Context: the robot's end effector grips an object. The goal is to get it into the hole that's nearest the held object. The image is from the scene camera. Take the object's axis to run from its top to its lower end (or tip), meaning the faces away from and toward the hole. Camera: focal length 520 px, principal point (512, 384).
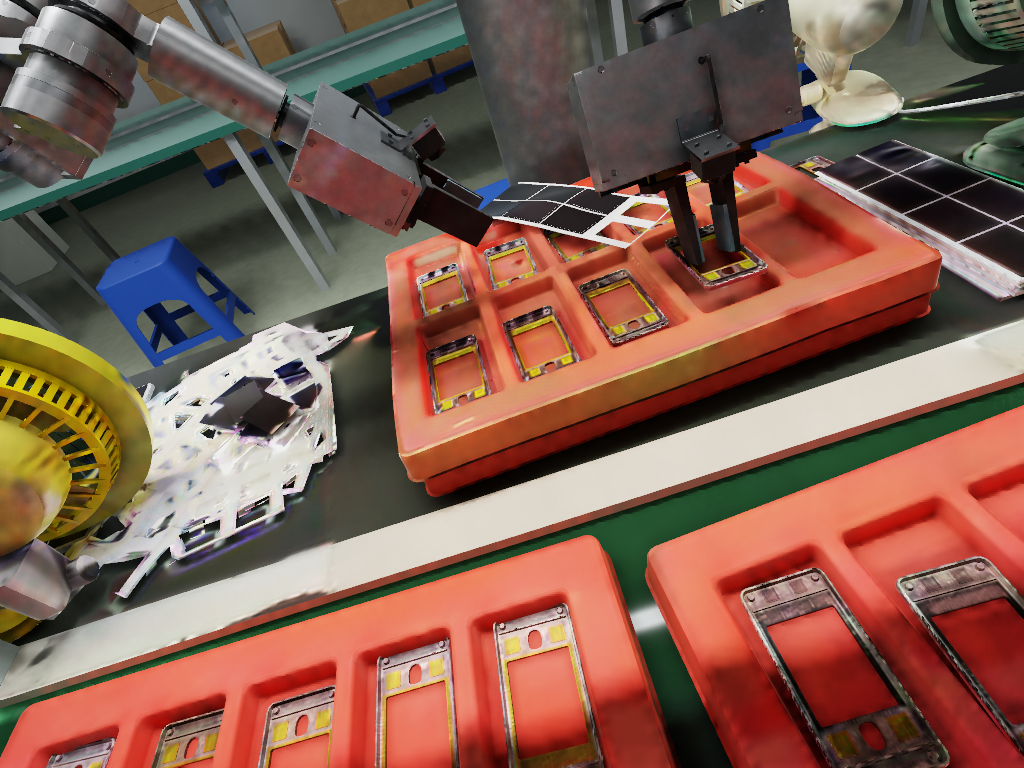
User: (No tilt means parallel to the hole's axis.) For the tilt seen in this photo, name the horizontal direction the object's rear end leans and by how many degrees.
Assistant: Left, 3°

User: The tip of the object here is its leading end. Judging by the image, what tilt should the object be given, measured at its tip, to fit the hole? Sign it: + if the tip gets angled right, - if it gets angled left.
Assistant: -3°

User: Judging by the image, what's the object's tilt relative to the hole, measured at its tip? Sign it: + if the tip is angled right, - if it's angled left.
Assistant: 3°

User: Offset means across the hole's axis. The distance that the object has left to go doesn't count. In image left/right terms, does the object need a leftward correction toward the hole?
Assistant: Yes

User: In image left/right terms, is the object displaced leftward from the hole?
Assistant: No

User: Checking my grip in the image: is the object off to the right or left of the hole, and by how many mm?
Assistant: Right, 6.7 mm

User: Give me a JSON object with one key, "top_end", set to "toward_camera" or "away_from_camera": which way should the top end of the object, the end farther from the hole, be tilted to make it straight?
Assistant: {"top_end": "toward_camera"}

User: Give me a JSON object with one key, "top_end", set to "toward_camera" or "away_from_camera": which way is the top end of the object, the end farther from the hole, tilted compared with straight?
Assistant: {"top_end": "away_from_camera"}

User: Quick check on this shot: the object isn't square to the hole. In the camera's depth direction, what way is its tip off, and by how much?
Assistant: Toward the camera, 4°

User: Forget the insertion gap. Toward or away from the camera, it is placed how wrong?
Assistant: Too much toward the camera

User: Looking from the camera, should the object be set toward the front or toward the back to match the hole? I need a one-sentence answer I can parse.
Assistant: It should be set toward the back.

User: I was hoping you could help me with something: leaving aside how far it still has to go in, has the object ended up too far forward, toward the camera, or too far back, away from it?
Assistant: forward

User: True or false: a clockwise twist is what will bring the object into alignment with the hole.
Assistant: False

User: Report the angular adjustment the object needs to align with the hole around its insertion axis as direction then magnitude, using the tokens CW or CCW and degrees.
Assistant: CCW 5
